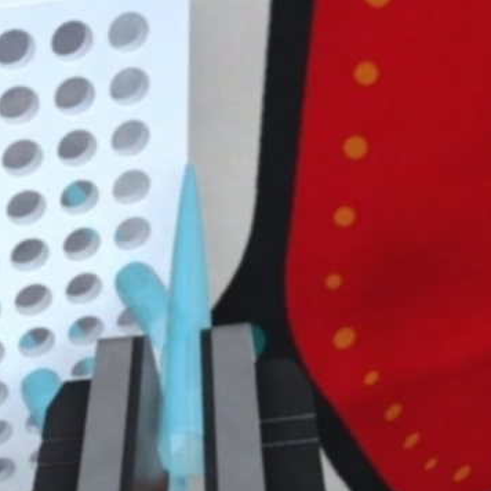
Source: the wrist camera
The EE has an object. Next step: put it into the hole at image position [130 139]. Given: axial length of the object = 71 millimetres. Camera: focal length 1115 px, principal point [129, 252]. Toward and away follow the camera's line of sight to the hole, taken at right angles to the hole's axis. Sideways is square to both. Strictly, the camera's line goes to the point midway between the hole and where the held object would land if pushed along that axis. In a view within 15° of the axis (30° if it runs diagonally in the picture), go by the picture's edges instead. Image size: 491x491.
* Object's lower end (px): [189, 165]
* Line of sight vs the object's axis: 33 degrees
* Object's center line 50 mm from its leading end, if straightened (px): [320, 310]
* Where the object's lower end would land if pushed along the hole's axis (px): [170, 144]
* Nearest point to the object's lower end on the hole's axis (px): [148, 160]
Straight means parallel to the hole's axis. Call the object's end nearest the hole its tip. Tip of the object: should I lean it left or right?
Left.
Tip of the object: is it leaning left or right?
Right.
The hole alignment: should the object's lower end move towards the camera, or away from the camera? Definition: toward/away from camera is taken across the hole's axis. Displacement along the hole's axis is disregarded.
Towards
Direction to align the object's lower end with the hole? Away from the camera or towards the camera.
Towards
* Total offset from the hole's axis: 8.5 mm
